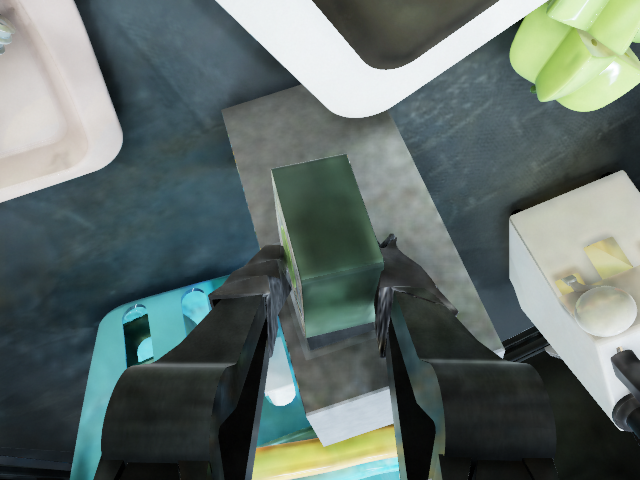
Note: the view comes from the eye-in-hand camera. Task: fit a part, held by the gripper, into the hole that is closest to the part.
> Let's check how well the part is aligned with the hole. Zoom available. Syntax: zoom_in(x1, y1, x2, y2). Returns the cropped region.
zoom_in(220, 160, 470, 410)
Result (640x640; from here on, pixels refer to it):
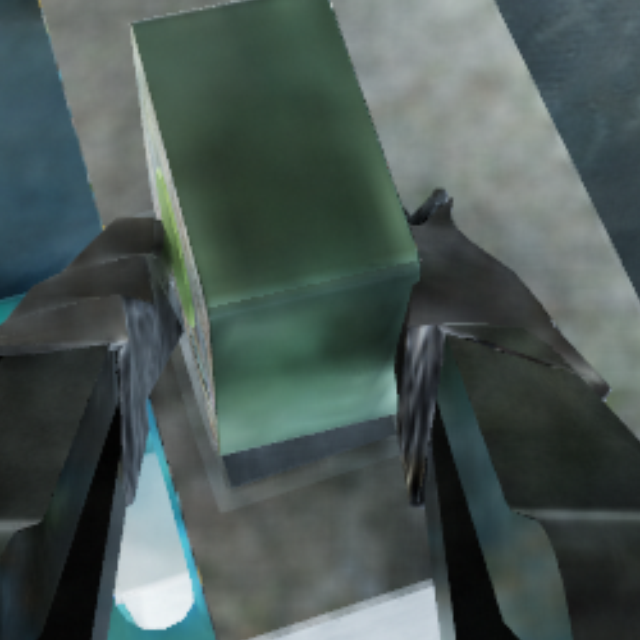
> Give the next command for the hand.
Tilt the part's rear end 7 deg left, pivoting on its leading end. Roll it 2 deg counterclockwise, as seen from its rear end. Then guide it straight in.
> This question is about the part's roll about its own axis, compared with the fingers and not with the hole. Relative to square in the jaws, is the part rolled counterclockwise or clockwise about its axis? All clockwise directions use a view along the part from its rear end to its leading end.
counterclockwise
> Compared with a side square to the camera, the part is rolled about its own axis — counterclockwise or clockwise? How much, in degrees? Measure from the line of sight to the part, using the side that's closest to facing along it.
14 deg counterclockwise
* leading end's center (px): (269, 302)
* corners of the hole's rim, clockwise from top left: (146, 228), (315, 174), (410, 429), (223, 491)
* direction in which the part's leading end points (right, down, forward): [0.01, 0.52, 0.86]
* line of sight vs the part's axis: 28 deg
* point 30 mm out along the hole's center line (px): (235, 201)
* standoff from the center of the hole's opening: 5.3 mm
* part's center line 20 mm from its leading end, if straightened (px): (245, 220)
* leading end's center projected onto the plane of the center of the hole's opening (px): (275, 321)
